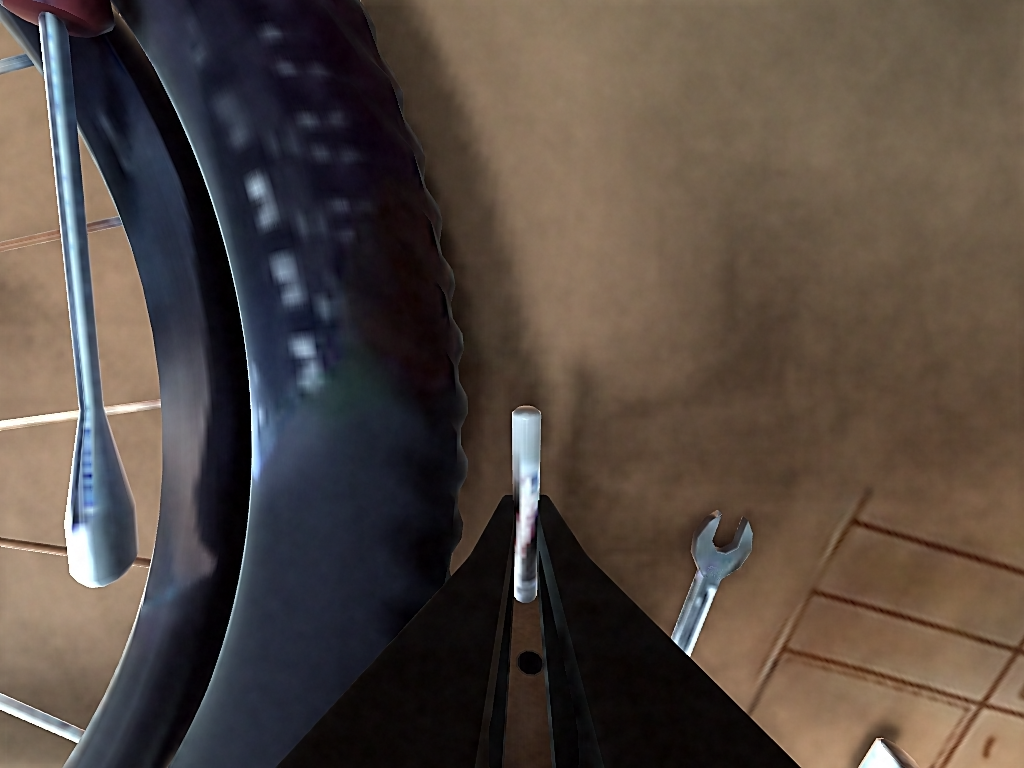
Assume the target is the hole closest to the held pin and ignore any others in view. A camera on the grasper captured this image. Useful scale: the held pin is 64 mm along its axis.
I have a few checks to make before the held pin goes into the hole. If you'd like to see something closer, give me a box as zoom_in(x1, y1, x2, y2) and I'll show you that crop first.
zoom_in(410, 490, 670, 750)
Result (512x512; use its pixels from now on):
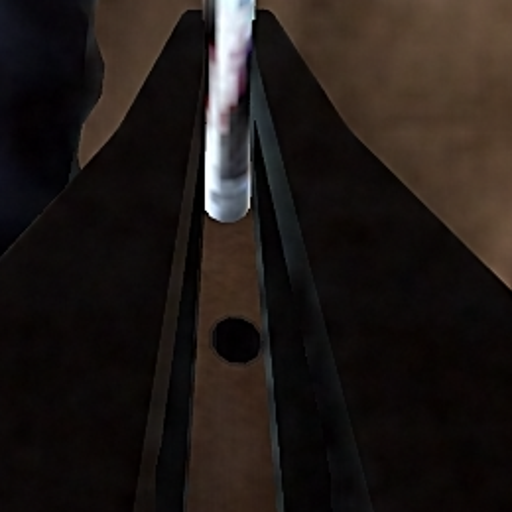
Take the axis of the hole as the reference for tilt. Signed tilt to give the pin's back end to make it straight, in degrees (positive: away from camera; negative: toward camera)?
+12°
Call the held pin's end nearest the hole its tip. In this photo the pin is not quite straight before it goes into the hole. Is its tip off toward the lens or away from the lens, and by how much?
Away from the lens, 12°
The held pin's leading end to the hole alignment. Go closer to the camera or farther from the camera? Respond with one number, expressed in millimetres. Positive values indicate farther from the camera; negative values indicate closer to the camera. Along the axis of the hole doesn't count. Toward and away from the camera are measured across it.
-1.6
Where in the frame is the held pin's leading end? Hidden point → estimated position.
[226, 205]
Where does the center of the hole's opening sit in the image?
[236, 339]
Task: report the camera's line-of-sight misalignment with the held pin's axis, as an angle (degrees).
39
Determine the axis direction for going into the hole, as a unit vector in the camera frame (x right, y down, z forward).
[-0.07, 0.98, 0.17]
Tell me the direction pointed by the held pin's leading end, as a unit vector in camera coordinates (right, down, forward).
[0.01, 0.93, 0.36]
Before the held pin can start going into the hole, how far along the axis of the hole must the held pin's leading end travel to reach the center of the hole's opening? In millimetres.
22.7 mm
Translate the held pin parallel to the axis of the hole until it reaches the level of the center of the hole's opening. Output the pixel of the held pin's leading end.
[216, 327]
